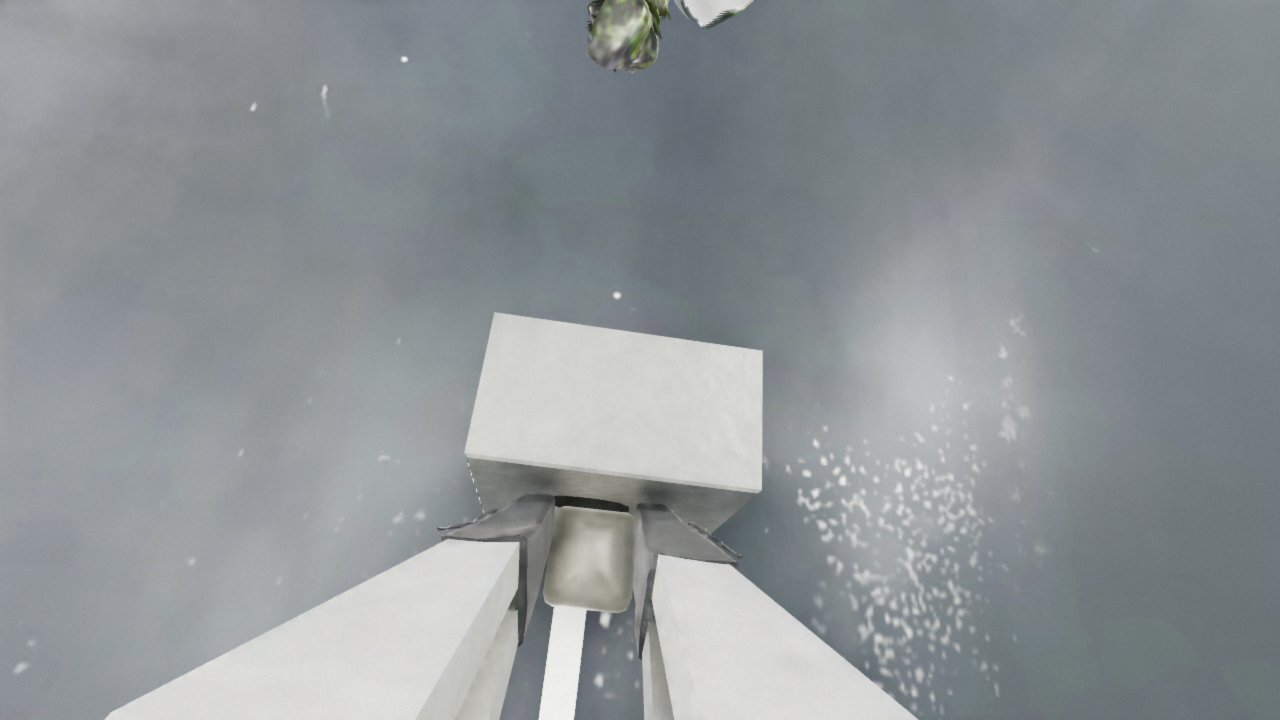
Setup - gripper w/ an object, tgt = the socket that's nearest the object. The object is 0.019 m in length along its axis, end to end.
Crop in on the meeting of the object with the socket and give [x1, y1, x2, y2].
[500, 440, 700, 640]
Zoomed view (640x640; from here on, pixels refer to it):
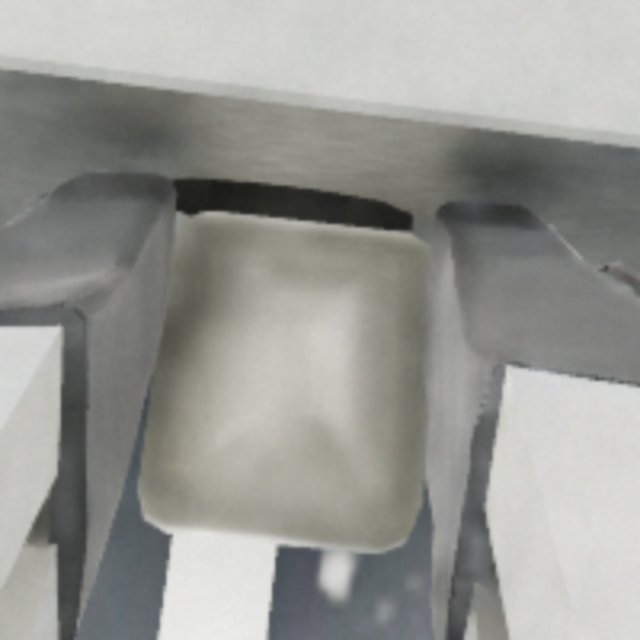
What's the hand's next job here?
Swing the object's tail end 6 degrees to the far side, pivoting on its leading end. Shift the object 2 mm left. Then push it straight in.
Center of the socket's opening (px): [280, 208]
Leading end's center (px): [306, 231]
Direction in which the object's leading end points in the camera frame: [0.06, -0.84, 0.54]
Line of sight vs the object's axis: 71 degrees
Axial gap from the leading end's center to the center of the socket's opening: 1 mm
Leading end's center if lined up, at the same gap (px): [277, 229]
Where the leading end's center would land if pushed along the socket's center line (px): [308, 211]
